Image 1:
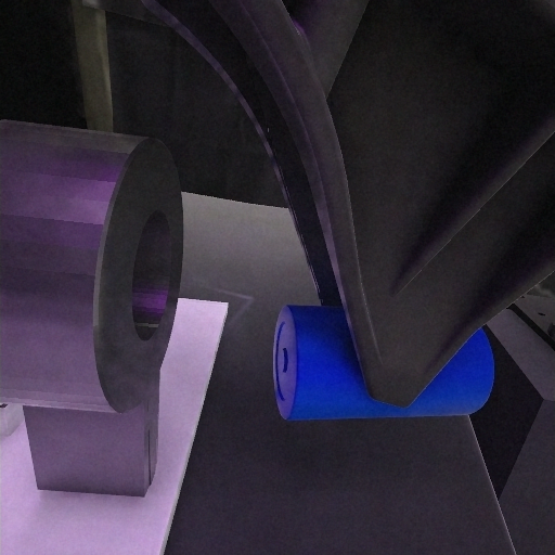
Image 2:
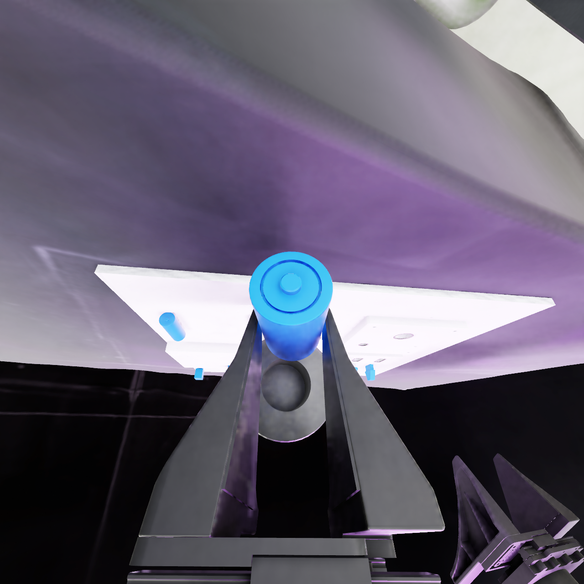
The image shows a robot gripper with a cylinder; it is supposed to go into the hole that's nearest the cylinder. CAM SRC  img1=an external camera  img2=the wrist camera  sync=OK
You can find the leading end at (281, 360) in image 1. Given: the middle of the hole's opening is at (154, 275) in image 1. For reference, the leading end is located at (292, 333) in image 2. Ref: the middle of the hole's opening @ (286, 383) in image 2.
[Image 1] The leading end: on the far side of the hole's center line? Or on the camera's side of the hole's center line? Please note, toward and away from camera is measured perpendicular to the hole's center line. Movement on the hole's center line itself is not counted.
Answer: Far side

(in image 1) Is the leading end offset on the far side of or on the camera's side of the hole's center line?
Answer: Far side

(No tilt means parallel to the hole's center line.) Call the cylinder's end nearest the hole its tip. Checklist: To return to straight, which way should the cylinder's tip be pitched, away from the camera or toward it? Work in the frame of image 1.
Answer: The tip should be pitched 7.6° away from the camera.

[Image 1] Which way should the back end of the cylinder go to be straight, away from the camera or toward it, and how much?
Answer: Toward the camera, 7.6 degrees.

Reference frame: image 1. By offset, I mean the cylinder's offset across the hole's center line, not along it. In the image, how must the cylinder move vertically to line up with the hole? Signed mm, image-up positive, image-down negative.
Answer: +19.9 mm

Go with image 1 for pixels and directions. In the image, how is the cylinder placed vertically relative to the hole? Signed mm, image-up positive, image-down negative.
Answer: -19.9 mm

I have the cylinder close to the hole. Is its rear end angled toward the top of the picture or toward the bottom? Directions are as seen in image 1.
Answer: Top

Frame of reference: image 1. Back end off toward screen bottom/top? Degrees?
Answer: Toward screen top, 4.1°

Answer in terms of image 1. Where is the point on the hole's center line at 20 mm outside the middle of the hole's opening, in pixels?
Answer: (230, 283)

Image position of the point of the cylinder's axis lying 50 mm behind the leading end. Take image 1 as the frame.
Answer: (434, 361)

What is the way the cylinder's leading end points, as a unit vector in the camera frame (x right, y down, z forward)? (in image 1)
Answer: [-0.98, -0.05, -0.19]

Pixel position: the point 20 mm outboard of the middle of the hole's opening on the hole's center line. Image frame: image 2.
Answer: (290, 378)

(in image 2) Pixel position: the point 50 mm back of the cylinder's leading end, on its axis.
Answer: (291, 294)

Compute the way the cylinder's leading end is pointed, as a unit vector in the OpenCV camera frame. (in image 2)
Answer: [0.01, 0.47, 0.88]

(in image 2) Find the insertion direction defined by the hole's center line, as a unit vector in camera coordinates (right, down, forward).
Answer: [-0.14, 0.46, 0.87]

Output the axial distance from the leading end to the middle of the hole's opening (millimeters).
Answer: 36.5 mm

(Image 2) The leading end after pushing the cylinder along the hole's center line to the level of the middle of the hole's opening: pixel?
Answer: (285, 349)

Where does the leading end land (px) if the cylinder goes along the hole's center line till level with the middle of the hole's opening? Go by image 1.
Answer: (155, 349)
